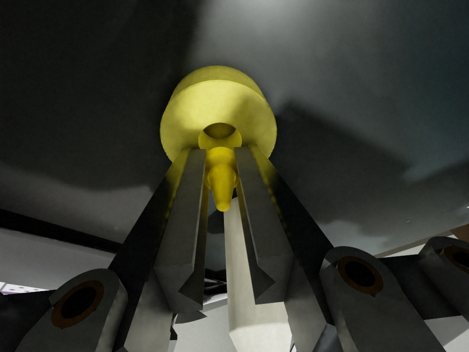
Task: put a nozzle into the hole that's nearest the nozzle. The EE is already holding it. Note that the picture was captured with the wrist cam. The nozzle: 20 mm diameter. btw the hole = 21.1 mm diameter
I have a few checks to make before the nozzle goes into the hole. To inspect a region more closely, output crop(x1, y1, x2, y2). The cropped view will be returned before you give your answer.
crop(120, 90, 300, 270)
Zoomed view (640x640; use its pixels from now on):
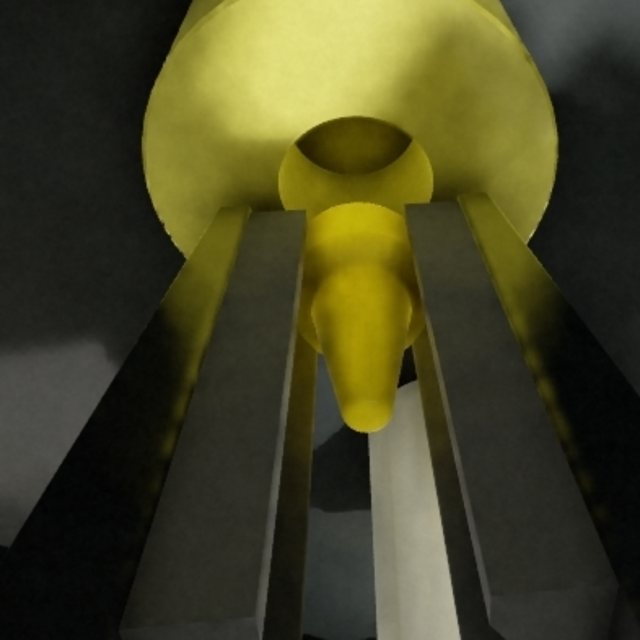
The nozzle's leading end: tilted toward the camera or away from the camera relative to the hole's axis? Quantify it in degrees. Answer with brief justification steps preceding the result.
If it were straight, the nozzle would be seen about 39° from end-on
It's seen about 27° from end-on
Its rear end leans 39 - 27 = 12° toward the camera, so its leading end points away from the camera
=> 12° away
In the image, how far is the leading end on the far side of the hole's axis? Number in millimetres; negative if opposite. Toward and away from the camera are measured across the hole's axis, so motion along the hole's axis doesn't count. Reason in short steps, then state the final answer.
Leading end at (359, 264), hole at (356, 187)
Gap along the axis ≈ 2.1 mm
Pushed straight in, it lands at (358, 255)
Its miss has a component of 67.7 px away from the camera
Scale that way ≈ 5.72 px/mm
Offset = 67.7 / 5.72 = 11.8 mm
=> 11.8
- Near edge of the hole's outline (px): (352, 116)
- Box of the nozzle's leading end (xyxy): [290, 200, 426, 321]
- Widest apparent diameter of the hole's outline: 154 px
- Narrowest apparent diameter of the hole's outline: 132 px
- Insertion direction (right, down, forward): [-0.09, -0.68, 0.73]
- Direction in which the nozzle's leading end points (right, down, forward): [-0.09, -0.51, 0.85]
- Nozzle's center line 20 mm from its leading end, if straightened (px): (364, 366)
